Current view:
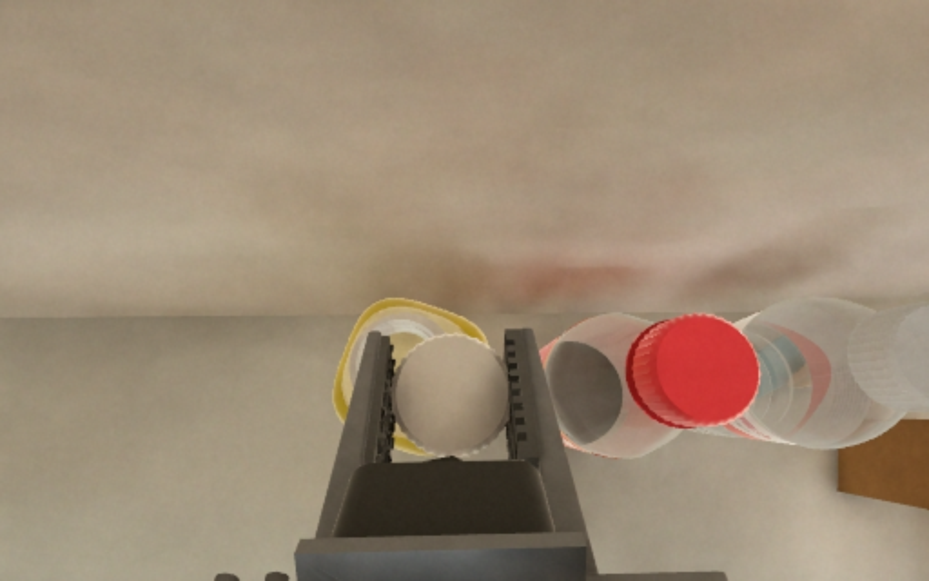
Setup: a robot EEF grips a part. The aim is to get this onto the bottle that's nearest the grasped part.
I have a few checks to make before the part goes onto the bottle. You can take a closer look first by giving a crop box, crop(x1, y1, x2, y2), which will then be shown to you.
crop(270, 230, 560, 520)
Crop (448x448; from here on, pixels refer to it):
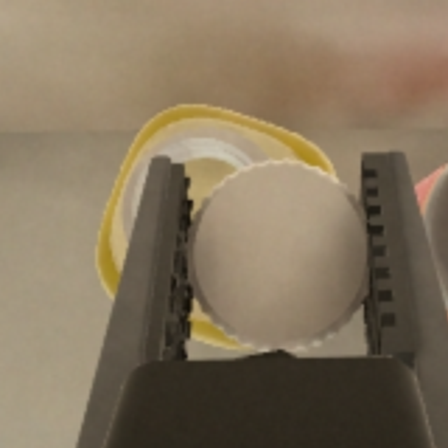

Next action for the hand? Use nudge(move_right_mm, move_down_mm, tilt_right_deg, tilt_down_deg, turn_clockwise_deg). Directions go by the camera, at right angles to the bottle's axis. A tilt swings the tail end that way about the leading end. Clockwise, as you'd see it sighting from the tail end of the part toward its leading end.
nudge(-15.5, -11.1, 0, 5, 0)

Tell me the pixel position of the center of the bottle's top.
(199, 203)

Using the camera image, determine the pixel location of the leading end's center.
(280, 262)

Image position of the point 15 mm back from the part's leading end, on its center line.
(280, 251)

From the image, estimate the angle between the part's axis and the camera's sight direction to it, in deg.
7 deg

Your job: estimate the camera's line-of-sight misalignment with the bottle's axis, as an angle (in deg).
8 deg

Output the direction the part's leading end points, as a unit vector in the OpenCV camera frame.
[-0.01, 0.31, 0.95]

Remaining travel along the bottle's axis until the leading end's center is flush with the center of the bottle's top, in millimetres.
Can't tell exactly when looking along the axis: probably 0 to 17 mm. A look from the side would help.

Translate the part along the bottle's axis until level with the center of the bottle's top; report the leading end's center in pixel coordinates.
(280, 263)

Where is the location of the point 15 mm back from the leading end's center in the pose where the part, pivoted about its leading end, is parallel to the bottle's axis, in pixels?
(281, 259)
